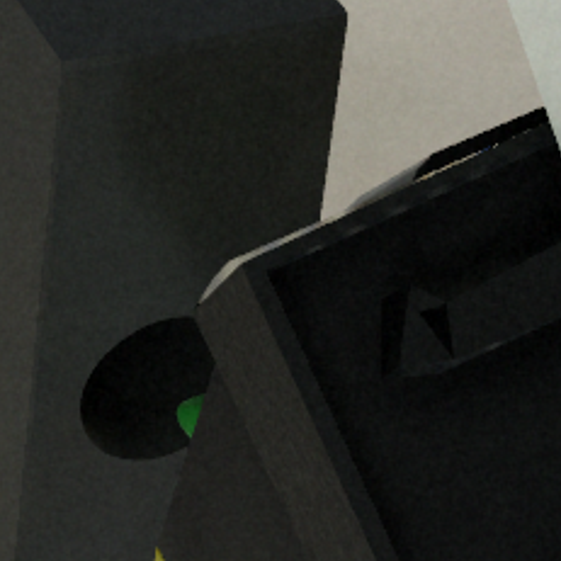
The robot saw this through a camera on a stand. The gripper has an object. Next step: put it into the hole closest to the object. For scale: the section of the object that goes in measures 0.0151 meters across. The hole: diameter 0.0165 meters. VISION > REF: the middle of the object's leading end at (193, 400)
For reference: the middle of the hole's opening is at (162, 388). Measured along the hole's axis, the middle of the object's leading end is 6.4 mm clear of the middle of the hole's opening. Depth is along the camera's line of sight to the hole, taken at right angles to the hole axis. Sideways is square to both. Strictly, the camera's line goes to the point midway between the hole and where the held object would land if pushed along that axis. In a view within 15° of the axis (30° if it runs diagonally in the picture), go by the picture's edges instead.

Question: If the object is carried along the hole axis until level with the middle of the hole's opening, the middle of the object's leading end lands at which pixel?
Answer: (165, 360)
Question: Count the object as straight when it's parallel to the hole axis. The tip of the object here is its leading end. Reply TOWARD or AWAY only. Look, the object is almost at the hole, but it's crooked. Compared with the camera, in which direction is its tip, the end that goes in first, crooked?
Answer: AWAY
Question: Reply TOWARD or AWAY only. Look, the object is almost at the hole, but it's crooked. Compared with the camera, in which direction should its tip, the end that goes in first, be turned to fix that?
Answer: TOWARD
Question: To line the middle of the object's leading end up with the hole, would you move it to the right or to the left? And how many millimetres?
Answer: 1.8 mm left
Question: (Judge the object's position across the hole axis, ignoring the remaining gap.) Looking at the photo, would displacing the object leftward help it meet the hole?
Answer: Yes
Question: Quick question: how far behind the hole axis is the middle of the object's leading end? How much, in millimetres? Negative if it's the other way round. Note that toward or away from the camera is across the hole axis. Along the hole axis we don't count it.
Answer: -2.8
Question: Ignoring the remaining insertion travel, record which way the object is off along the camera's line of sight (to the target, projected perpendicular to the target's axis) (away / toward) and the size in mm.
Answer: Toward, 2.8 mm
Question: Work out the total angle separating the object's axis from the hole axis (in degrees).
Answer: 11
